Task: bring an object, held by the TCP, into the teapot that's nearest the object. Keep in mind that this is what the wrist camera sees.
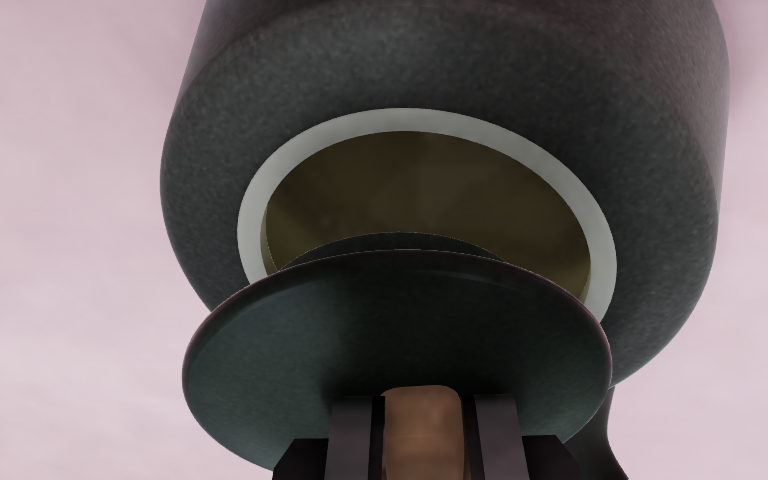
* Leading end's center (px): (394, 321)
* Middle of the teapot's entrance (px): (421, 269)
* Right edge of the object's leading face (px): (530, 327)
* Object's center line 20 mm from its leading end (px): (399, 442)
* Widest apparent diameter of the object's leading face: 280 px
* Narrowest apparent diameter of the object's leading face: 162 px
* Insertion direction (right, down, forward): [0.17, -0.66, 0.73]
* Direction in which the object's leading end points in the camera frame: [-0.02, -0.76, 0.65]
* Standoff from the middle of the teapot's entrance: 7 mm
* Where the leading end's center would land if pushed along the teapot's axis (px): (401, 288)
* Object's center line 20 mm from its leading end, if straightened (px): (371, 430)
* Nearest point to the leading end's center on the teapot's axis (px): (414, 303)
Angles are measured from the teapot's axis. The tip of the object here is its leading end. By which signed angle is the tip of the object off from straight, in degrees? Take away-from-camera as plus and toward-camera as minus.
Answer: -7°
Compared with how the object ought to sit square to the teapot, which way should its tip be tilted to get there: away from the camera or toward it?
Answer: Away from the camera
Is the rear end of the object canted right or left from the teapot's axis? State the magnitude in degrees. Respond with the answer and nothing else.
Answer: Right, 12 degrees
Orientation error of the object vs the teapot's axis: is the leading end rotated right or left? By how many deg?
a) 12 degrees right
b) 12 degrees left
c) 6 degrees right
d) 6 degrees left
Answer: b
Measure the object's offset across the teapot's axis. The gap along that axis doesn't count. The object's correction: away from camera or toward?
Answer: Toward the camera.
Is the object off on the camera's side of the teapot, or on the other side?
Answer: the other side
